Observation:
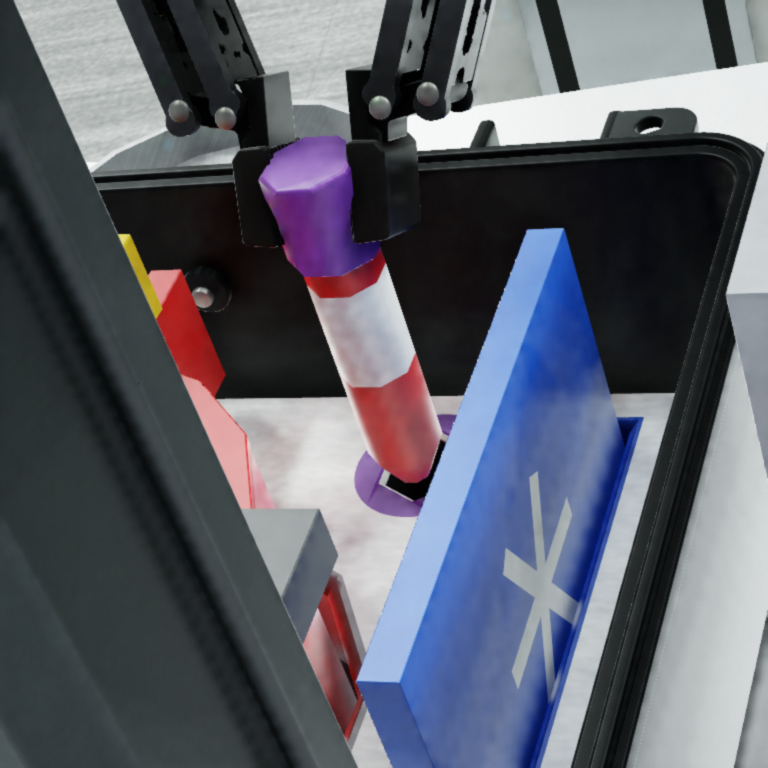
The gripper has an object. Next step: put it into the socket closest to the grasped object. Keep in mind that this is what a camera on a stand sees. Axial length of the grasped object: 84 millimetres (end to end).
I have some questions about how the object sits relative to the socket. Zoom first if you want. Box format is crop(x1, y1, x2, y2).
crop(240, 290, 610, 660)
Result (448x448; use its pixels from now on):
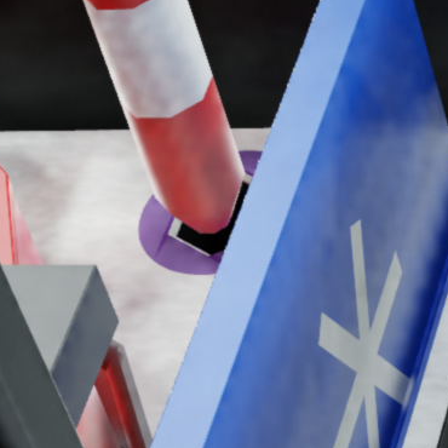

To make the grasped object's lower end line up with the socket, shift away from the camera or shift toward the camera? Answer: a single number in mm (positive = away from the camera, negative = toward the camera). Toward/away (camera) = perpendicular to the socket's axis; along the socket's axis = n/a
5

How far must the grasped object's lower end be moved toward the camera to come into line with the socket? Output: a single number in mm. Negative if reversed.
-5

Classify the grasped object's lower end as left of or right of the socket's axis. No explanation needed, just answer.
Left

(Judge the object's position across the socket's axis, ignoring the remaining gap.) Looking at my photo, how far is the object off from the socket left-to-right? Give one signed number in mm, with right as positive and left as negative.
-3 mm

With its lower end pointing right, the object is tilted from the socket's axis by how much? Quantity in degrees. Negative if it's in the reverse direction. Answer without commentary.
-1
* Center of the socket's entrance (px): [224, 211]
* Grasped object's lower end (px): [212, 221]
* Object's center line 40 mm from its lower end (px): [153, 52]
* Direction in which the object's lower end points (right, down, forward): [0.26, 0.75, 0.61]
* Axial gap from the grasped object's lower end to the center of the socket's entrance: 3 mm
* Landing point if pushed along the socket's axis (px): [216, 233]
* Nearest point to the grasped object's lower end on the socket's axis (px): [220, 199]
